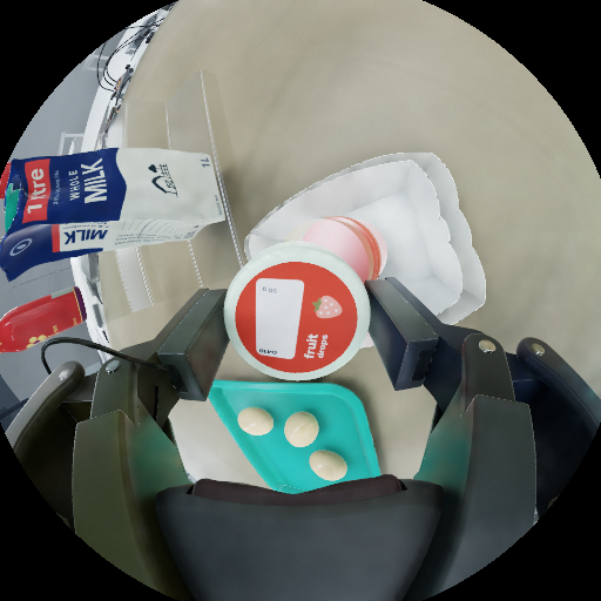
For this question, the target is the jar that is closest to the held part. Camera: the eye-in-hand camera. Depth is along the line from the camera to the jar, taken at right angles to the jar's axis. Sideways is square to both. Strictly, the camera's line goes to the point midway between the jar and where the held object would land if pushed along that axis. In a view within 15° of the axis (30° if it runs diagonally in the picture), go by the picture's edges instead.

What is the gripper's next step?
Swing the held part's rear end 15° toward the top of the picture and 22° away from the viewer, pivoting on its leading end. Shift the held part 10 mm toward the top of the picture and 10 mm toward the viewer. Then push it straight on.
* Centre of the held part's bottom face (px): [297, 305]
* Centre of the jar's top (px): [320, 267]
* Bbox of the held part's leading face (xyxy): [234, 240, 359, 359]
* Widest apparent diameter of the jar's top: 96 px
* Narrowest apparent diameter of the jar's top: 88 px
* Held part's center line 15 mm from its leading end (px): [296, 320]
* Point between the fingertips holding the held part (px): [296, 295]
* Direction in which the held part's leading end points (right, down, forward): [-0.01, -0.34, 0.94]
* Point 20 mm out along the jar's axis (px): [303, 275]
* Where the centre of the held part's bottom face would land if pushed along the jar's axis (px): [314, 293]
